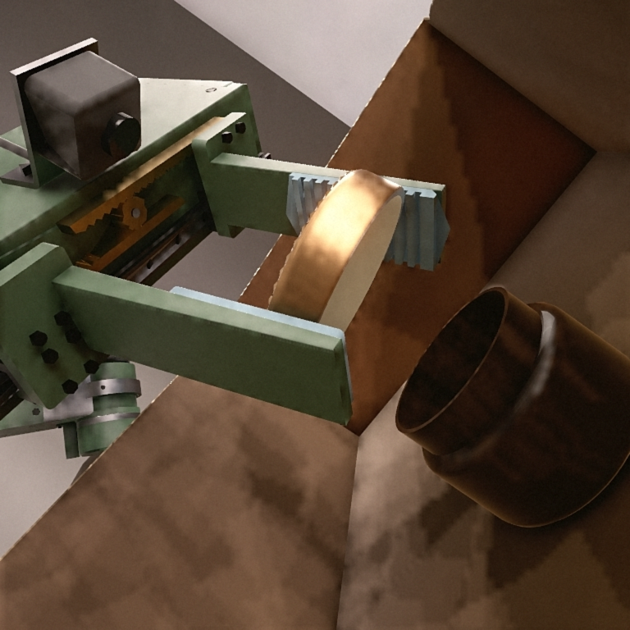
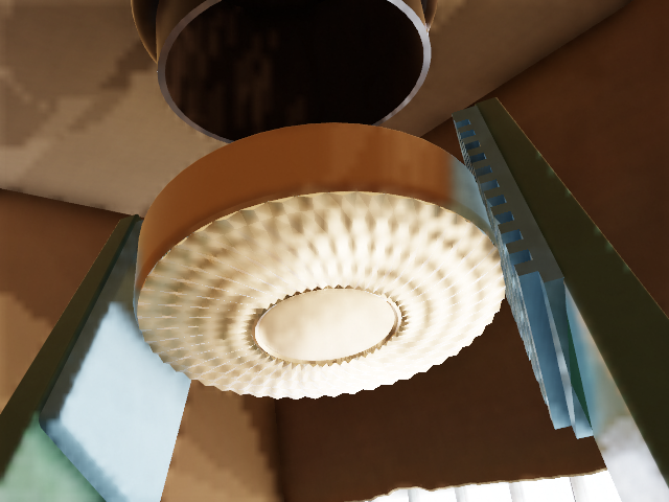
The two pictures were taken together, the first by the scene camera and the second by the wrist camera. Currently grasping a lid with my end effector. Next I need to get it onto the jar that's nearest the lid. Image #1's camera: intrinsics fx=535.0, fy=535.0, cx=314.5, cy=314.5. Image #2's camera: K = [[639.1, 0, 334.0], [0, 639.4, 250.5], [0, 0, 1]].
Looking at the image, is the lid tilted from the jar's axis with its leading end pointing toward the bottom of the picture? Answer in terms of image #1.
no
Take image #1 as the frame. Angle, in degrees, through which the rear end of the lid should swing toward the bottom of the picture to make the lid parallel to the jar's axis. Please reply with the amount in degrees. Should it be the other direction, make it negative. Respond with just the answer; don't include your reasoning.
-8
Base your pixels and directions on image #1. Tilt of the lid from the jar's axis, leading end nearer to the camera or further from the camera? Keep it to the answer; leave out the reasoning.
nearer
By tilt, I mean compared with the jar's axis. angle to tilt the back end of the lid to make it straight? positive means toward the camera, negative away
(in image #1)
+14°
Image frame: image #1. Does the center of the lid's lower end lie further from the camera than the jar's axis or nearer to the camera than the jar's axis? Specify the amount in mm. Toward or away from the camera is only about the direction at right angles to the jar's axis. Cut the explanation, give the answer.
3.0 mm nearer
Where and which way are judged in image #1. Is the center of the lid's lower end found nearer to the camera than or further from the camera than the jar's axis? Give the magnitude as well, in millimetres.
3.0 mm nearer
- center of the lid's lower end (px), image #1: (355, 287)
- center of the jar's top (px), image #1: (447, 358)
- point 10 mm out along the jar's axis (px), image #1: (417, 337)
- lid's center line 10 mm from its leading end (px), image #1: (321, 269)
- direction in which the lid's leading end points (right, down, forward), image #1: [0.87, 0.46, -0.19]
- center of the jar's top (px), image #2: (296, 79)
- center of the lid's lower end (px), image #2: (318, 254)
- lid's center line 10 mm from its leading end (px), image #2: (324, 307)
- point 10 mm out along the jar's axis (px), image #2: (303, 128)
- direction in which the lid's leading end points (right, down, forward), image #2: [-0.11, -0.79, 0.61]
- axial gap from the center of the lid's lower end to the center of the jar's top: 31.4 mm
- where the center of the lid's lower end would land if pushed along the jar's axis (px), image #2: (297, 90)
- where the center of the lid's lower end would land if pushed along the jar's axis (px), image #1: (453, 355)
